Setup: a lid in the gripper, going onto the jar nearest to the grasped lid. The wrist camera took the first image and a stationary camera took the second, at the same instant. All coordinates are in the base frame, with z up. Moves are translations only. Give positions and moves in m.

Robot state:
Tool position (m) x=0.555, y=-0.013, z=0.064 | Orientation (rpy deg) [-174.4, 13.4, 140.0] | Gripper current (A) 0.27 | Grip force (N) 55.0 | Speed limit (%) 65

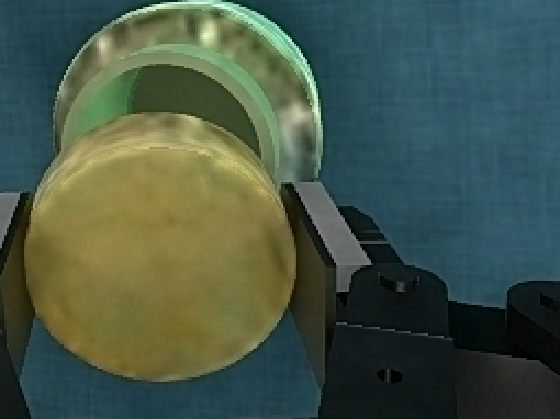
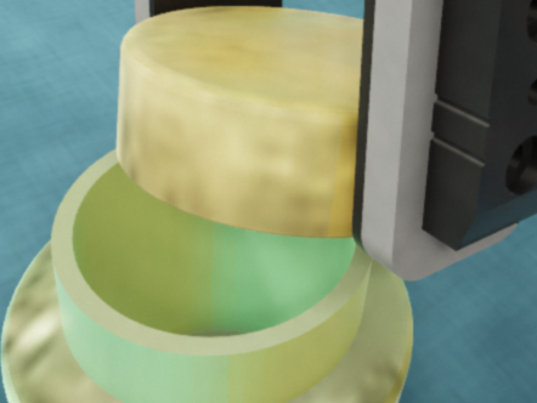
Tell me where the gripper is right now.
x=0.555, y=-0.013, z=0.064

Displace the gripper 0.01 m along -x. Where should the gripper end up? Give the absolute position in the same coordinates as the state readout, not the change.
x=0.545, y=-0.013, z=0.064
